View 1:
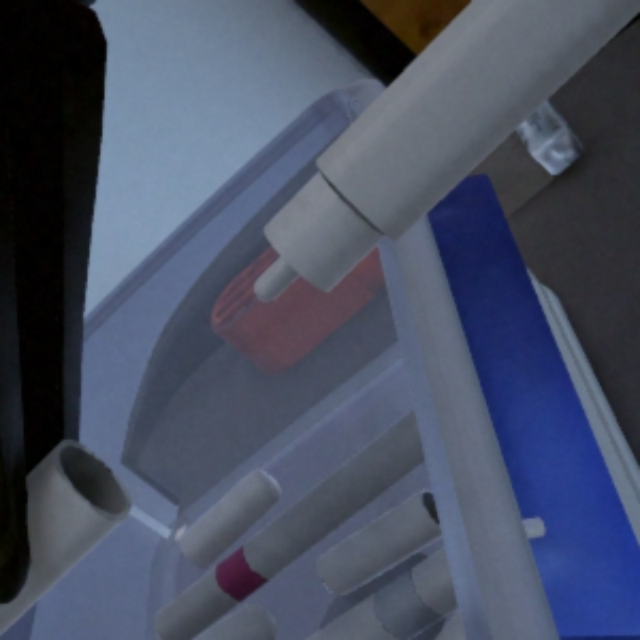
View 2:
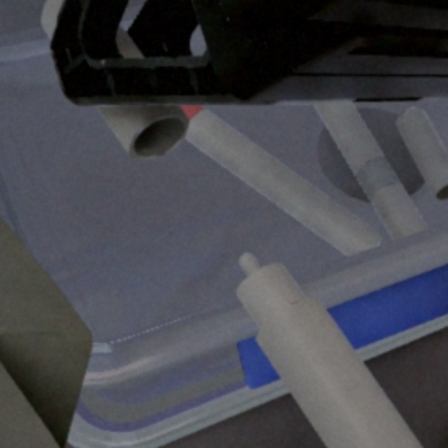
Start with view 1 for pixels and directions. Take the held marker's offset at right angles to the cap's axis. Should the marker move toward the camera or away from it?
away
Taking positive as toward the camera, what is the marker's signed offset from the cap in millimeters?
+1 mm
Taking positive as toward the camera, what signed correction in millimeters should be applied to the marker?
-1 mm
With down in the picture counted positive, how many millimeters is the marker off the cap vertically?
-2 mm
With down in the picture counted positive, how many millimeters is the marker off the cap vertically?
-2 mm
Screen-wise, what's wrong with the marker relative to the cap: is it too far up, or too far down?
It's too far up on the screen.
